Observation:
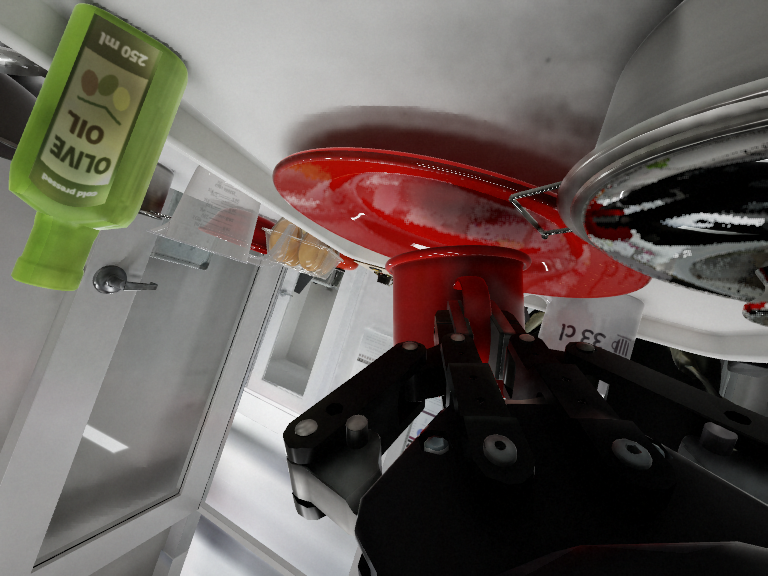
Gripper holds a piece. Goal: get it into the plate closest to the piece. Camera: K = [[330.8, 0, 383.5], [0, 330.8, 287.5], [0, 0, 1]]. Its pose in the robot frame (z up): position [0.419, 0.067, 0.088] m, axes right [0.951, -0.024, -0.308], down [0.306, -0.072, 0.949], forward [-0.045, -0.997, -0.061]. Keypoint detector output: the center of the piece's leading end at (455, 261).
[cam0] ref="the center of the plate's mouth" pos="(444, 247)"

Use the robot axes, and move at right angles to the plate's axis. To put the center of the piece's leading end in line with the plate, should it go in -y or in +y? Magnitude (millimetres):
Hard to tell from this view: somewhere between 45.0 mm -y and 32.0 mm -y. A closer look or another angle would help.
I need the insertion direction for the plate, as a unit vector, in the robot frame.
[0.00, 0.00, -1.00]
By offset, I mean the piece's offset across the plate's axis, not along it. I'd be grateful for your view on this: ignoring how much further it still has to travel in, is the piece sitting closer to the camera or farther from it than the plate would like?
closer
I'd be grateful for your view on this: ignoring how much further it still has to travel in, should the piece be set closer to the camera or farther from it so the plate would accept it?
farther
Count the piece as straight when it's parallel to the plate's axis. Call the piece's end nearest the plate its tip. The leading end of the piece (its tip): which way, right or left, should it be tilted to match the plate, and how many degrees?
Right, 18°
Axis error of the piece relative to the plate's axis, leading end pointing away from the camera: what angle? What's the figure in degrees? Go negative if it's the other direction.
1
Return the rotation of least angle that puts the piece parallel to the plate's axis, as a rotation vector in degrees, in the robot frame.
[3, -17, 0]
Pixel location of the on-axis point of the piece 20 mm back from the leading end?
(455, 291)
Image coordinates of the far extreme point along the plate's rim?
(439, 271)
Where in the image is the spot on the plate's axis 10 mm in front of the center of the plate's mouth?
(440, 259)
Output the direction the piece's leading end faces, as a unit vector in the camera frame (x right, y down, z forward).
[0.01, -0.99, 0.12]
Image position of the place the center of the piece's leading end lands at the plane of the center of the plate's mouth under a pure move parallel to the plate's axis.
(461, 239)
